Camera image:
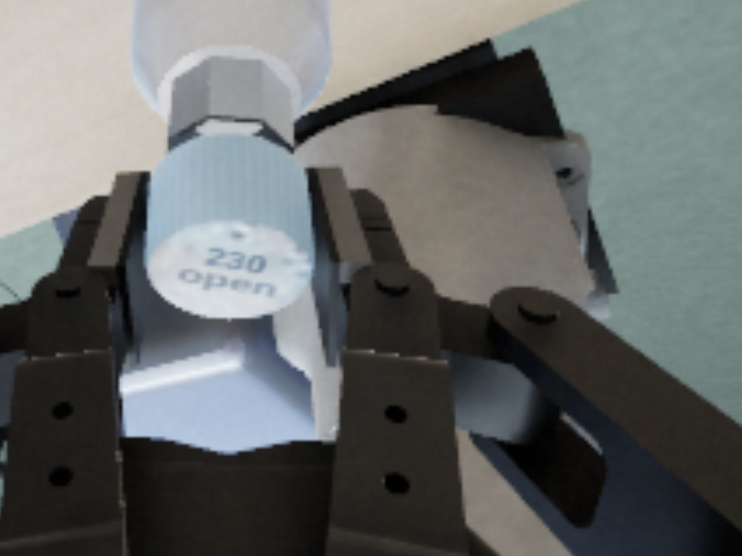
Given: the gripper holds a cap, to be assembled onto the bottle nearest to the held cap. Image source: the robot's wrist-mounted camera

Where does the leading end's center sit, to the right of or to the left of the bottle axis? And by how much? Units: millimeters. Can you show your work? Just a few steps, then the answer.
Leading end at x=228, y=189, bottle at x=227, y=161
Gap along the axis ≈ 3.7 mm
Pushed straight on, it lands at x=228, y=176
Its miss has a component of 0.5 px right
Scale that way ≈ 4.65 px/mm
Offset = 0.5 / 4.65 = 0.1 mm
Answer: 0.1 mm right
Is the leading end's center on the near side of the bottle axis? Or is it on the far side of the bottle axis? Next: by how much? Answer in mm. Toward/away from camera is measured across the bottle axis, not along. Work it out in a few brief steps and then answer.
Leading end at x=228, y=189, bottle at x=227, y=161
Gap along the axis ≈ 3.7 mm
Pushed straight on, it lands at x=228, y=176
Its miss has a component of 15.1 px to the far side
Scale that way ≈ 3.06 px/mm
Offset = 15.1 / 3.06 = 4.9 mm
Answer: 4.9 mm to the far side
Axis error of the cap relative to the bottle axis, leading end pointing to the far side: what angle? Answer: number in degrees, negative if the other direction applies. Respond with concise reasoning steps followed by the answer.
If it were straight, the cap would be seen about 50° from end-on
It's seen about 47° from end-on
Its rear end leans 50 - 47 = 3° to the near side, so its leading end points to the far side
Answer: 3
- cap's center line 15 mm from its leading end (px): x=228, y=244
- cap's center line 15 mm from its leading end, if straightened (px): x=227, y=247
